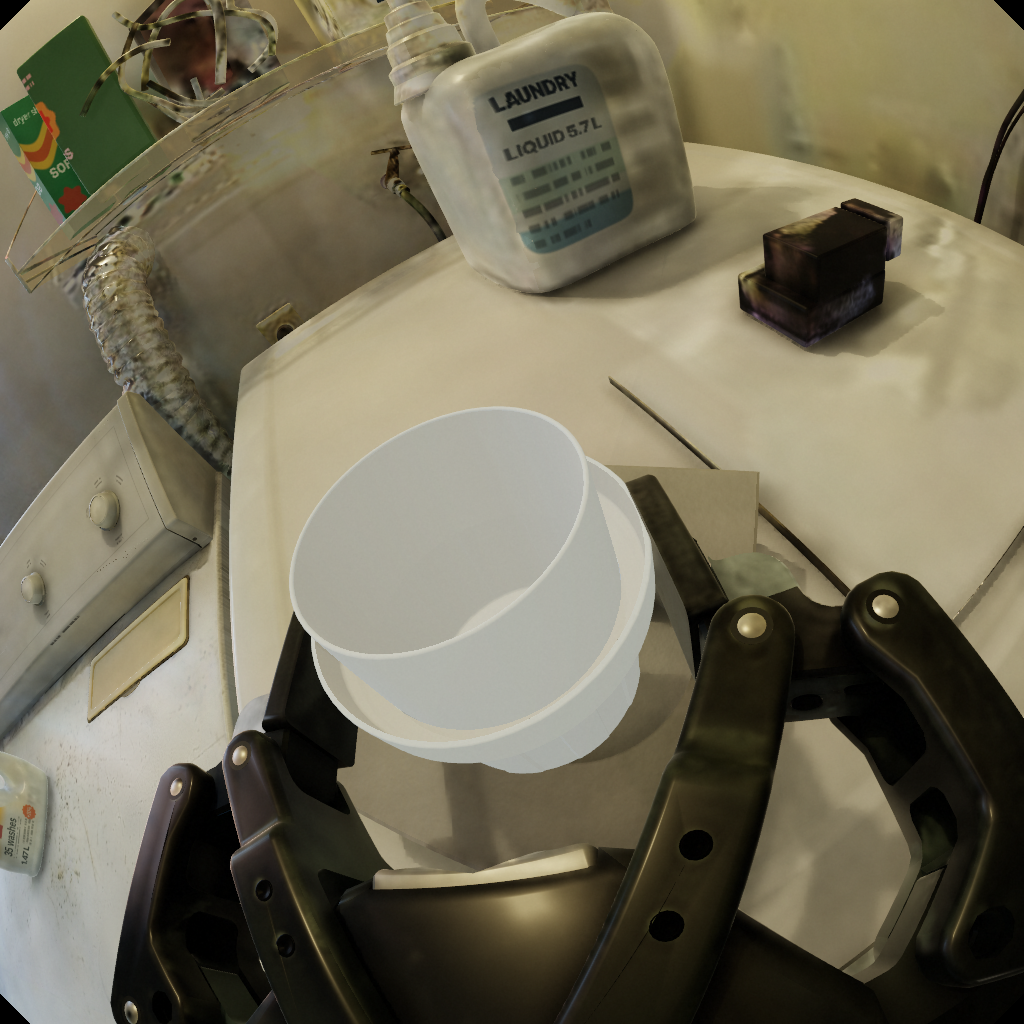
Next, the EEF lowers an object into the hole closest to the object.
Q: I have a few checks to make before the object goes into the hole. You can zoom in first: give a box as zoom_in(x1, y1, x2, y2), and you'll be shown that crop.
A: zoom_in(300, 504, 820, 1024)
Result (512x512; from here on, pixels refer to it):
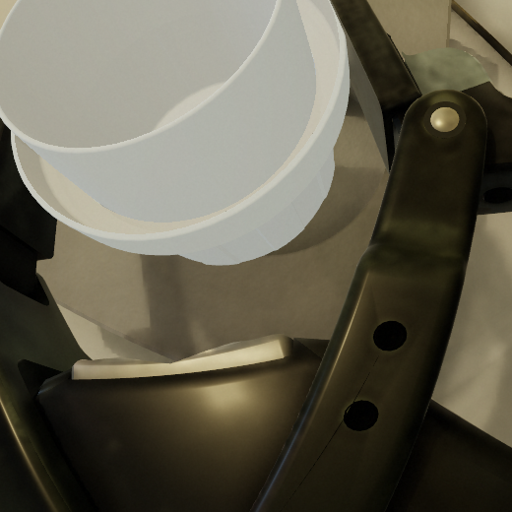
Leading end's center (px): [229, 164]
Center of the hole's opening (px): [271, 138]
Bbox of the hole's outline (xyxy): [163, 38, 389, 255]
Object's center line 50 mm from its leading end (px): [155, 55]
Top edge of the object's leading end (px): [230, 79]
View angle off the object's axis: 31°
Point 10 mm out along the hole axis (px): [262, 125]
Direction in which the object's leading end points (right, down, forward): [0.32, 0.67, 0.67]
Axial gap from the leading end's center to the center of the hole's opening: 5.5 mm
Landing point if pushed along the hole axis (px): [235, 170]
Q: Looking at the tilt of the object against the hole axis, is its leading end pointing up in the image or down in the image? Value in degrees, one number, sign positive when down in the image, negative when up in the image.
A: 7
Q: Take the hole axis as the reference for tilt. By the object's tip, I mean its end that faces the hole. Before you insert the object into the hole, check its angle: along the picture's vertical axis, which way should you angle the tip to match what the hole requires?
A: Up
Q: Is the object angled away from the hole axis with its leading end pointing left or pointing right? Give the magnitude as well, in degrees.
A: Left, 1°
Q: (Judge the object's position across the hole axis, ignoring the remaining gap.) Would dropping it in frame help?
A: No
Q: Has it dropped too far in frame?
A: Yes
